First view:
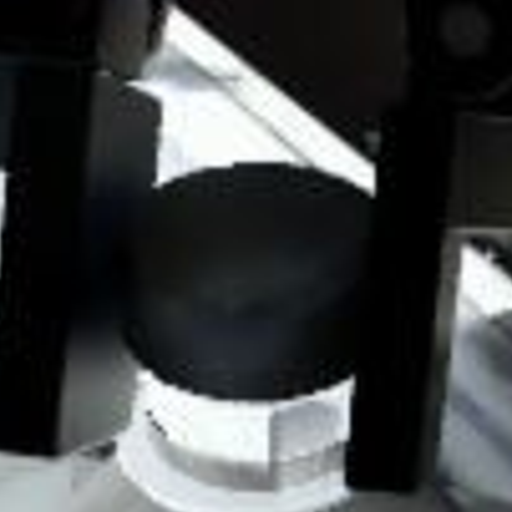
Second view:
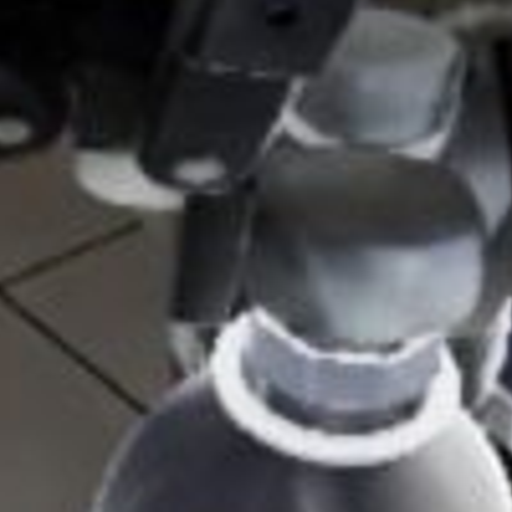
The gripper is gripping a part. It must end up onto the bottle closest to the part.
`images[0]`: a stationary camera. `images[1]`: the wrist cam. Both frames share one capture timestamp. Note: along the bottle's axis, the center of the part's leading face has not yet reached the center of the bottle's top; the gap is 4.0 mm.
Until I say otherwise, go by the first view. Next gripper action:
Swing the part's top 3° right and 7° away from the camera, pivoting on its leading end. Shift the part 0.6 mm towards the camera. Then slide it straight on.
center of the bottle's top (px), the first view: (262, 347)
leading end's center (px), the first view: (263, 313)
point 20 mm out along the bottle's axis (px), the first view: (260, 185)
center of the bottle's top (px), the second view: (348, 301)
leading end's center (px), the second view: (352, 277)
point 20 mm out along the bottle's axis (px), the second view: (369, 158)
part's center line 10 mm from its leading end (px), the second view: (363, 200)
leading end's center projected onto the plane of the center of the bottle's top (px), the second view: (348, 304)
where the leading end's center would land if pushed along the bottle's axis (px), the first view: (263, 344)
